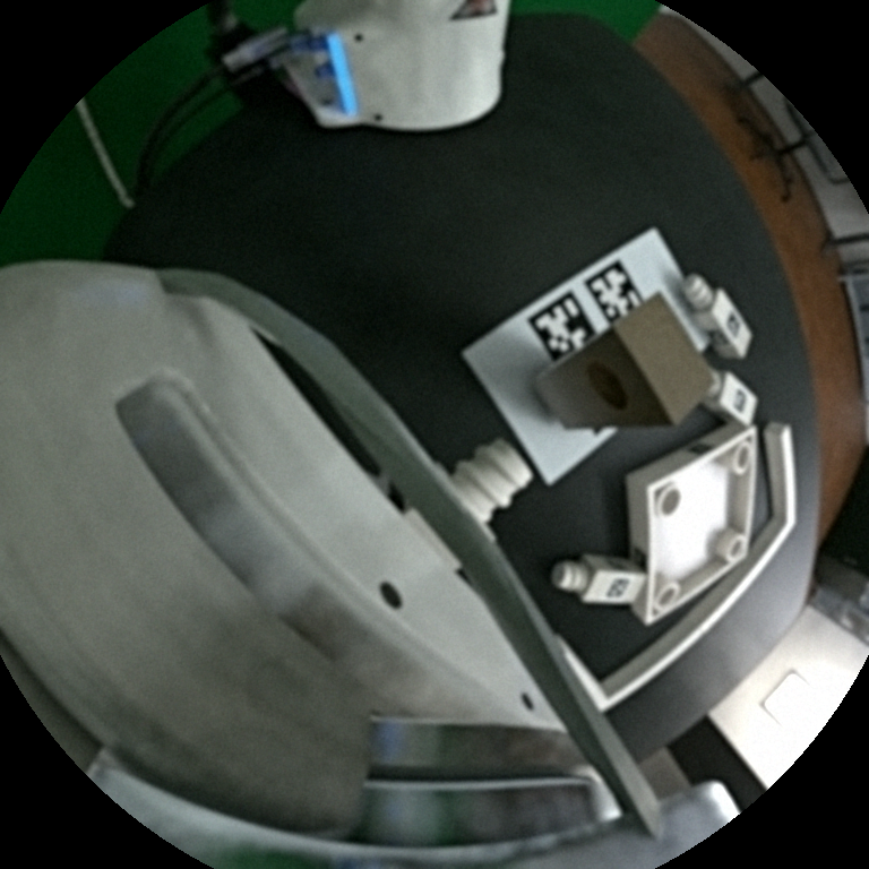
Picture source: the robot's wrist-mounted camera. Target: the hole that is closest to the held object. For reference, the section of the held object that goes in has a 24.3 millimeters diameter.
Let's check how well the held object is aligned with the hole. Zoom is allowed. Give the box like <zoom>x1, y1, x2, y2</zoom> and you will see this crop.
<zoom>330, 310, 740, 720</zoom>
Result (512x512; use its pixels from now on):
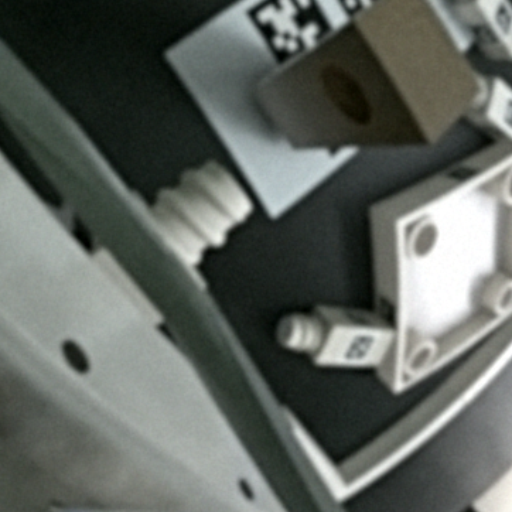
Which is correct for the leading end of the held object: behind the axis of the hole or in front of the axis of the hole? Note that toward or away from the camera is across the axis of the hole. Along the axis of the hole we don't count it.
In front
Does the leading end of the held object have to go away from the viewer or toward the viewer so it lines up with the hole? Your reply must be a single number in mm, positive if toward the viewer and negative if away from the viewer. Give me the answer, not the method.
-8.6
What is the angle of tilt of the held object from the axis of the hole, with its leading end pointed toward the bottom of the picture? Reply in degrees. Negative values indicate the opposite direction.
-3
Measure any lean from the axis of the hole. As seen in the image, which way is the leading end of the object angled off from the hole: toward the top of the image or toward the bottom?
top
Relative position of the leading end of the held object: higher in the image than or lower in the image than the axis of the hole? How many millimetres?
0.0 mm
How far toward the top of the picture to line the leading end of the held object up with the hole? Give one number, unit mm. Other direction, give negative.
0.0
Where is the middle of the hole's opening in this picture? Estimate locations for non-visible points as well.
(345, 95)
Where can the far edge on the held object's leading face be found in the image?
(227, 187)
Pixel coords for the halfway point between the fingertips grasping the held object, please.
(103, 274)
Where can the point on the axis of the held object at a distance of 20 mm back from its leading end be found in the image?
(181, 225)
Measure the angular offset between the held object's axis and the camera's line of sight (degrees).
82
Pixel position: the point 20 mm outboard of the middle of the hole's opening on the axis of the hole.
(306, 127)
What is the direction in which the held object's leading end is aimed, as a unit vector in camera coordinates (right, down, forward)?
[0.78, -0.62, -0.01]
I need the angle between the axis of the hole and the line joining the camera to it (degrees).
64
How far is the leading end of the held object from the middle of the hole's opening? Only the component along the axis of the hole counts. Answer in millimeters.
54.2 mm
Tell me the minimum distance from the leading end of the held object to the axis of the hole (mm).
8.6
